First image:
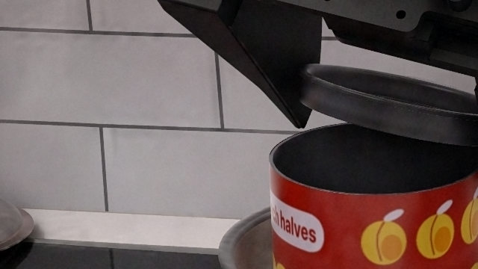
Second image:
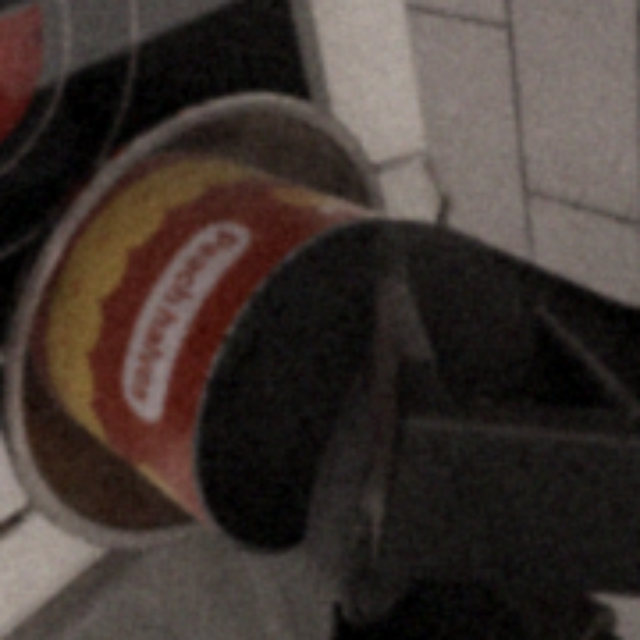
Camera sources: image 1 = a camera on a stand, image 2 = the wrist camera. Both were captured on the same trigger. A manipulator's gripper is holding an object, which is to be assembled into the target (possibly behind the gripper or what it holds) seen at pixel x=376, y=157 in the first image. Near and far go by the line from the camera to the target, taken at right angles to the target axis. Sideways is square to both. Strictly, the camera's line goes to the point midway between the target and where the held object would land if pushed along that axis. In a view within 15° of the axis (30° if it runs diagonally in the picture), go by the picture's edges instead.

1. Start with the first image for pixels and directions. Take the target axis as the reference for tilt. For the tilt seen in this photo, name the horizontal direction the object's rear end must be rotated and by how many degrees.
Left, 13°
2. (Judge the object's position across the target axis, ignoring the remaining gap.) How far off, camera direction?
2.2 mm too far from the camera.
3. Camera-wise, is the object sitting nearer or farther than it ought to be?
farther
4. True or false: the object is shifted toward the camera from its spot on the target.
False
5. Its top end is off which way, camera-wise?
Away from the camera.
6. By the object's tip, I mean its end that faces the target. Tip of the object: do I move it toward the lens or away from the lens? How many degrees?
Away from the lens, 10°
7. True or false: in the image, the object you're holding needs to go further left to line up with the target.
True
